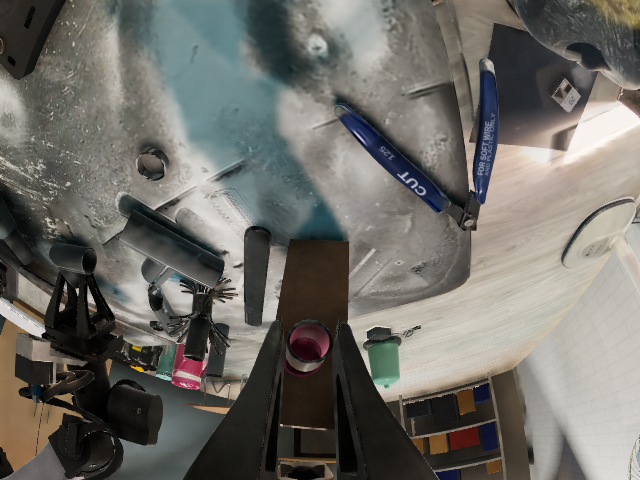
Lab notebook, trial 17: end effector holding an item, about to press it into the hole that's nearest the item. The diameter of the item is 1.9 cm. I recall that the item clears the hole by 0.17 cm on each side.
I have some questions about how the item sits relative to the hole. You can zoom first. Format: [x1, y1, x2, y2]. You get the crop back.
[260, 320, 370, 430]
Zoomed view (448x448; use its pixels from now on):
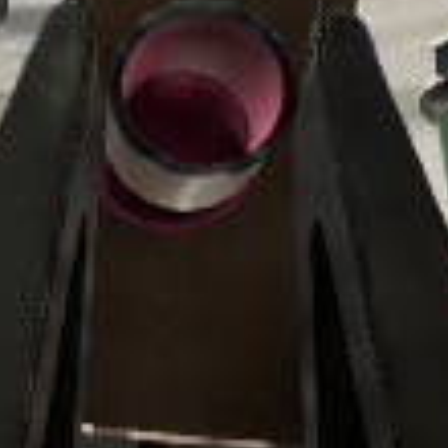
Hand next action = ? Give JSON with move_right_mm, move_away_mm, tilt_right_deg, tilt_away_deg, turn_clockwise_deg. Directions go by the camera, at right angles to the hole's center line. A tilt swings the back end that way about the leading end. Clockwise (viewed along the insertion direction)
{"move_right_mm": -2.0, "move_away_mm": 6.7, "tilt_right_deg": -7, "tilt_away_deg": 8, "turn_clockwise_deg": 0}
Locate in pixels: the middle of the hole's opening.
(170, 148)
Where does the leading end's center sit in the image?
(183, 134)
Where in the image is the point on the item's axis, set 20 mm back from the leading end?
(199, 96)
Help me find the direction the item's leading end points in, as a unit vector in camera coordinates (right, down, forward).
[-0.13, 0.57, 0.81]
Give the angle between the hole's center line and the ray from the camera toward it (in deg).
17°
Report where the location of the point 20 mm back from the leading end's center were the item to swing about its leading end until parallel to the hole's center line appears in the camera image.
(169, 78)
